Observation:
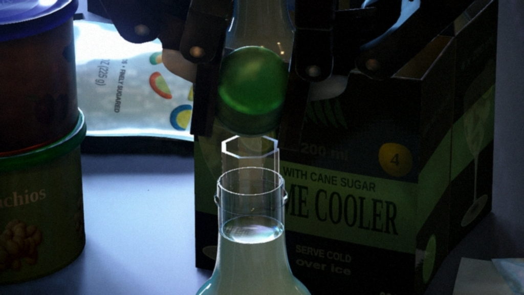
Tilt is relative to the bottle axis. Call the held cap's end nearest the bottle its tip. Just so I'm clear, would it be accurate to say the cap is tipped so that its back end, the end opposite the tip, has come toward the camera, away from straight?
Yes
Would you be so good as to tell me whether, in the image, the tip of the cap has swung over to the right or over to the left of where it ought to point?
It has swung 4° over to the left.
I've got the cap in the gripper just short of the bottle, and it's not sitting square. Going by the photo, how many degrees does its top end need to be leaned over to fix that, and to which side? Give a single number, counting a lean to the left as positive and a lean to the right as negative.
4°
